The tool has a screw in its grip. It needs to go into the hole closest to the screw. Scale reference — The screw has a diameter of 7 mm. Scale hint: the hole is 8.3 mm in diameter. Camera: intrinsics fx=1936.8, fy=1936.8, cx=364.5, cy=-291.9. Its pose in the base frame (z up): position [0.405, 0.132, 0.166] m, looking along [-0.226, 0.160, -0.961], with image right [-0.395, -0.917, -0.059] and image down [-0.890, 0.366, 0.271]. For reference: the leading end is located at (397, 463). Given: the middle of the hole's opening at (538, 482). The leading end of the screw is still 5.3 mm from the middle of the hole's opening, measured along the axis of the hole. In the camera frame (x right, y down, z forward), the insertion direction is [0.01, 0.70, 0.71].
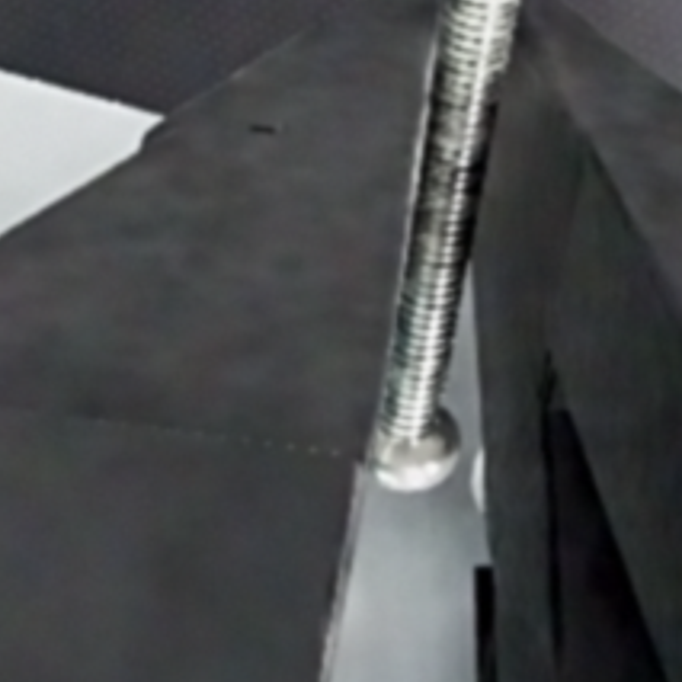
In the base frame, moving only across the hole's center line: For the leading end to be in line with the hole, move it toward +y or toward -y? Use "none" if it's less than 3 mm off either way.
-y

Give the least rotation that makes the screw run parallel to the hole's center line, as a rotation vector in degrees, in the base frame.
[-14, -22, 6]

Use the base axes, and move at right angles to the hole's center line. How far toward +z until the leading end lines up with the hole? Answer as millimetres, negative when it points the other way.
-1

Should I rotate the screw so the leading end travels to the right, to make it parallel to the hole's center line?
Yes

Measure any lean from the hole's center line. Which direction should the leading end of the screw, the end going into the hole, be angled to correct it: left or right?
right

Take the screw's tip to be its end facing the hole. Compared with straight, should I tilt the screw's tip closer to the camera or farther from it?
Farther from the camera.

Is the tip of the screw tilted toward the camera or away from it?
toward

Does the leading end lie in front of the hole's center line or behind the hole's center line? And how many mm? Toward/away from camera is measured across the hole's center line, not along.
2 mm in front

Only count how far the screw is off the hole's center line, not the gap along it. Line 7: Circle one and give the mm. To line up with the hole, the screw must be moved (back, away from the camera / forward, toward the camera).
Back, away from the camera, 2 mm

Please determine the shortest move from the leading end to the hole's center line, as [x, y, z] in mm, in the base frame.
[-3.0, -8.3, -1.3]
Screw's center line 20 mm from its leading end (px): (449, 181)
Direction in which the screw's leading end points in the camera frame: [-0.14, 0.93, 0.33]
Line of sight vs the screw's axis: 49.8 deg
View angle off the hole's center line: 23.0 deg
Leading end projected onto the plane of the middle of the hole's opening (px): (397, 498)
